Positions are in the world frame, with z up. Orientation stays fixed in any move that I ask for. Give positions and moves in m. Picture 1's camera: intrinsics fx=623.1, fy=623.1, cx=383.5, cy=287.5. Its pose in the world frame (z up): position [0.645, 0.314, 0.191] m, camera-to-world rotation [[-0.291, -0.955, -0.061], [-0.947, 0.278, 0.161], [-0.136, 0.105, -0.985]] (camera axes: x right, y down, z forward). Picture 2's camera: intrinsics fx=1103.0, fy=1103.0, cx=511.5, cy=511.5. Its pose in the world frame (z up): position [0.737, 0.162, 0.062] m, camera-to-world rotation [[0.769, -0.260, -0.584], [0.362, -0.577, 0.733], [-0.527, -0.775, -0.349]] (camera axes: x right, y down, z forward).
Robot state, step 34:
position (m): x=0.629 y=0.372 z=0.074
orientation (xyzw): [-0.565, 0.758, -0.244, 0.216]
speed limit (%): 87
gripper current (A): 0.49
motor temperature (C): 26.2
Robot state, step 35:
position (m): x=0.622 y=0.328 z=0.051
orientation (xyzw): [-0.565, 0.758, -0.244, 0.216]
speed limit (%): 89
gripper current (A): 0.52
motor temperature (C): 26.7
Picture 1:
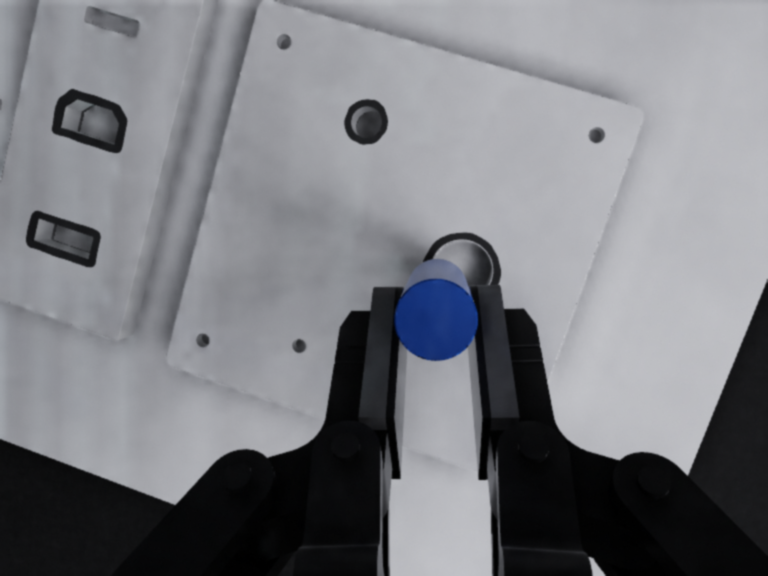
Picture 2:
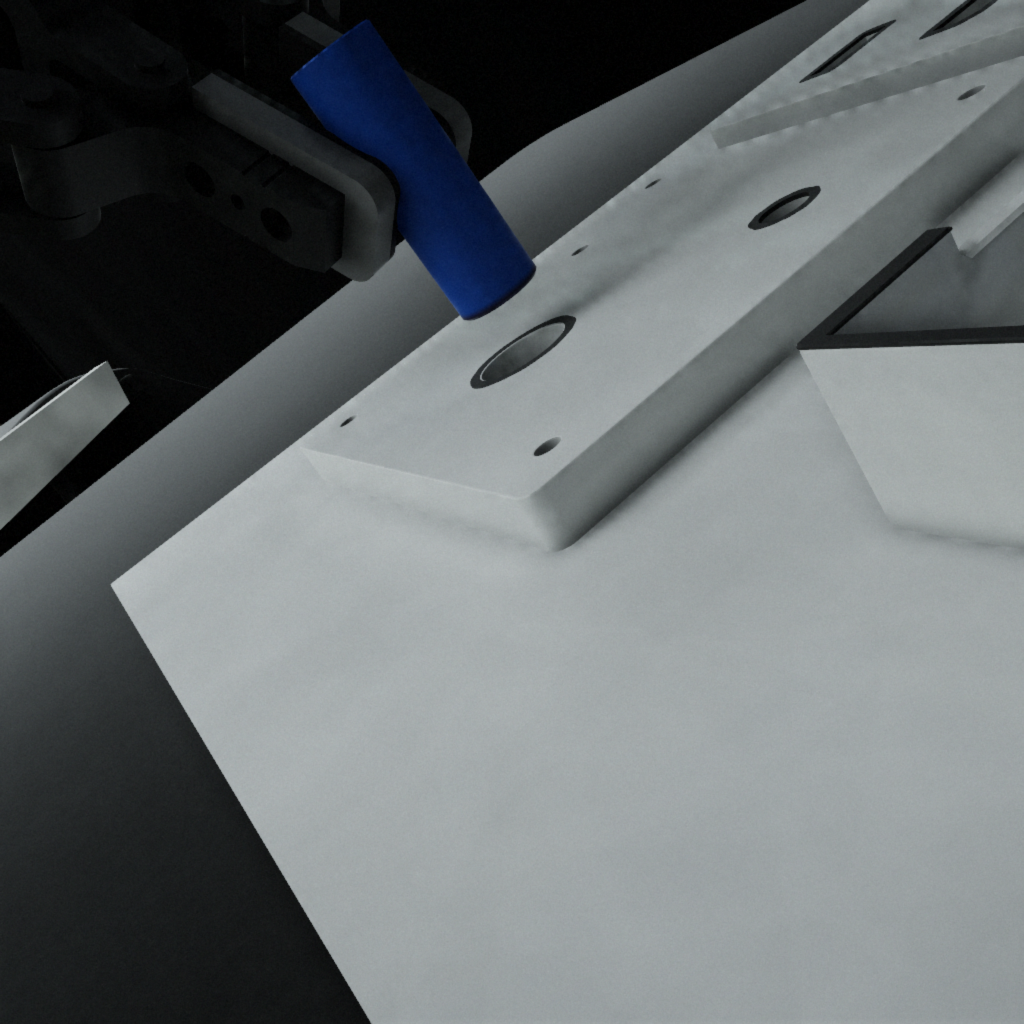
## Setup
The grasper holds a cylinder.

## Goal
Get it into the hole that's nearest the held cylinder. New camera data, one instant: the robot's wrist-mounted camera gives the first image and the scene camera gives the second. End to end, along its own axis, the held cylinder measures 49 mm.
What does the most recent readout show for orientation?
[-0.565, 0.758, -0.244, 0.216]

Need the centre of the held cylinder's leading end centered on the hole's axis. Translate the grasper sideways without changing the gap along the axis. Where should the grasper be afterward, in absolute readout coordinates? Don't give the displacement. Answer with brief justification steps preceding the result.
Now at x=0.622 y=0.328 z=0.051
Move by x=0.002 y=-0.007 z=0.000
x: 0.622 + 0.002 = 0.624
y: 0.328 - 0.007 = 0.321
z: 0.051 + 0.000 = 0.051
Answer: x=0.624 y=0.321 z=0.051
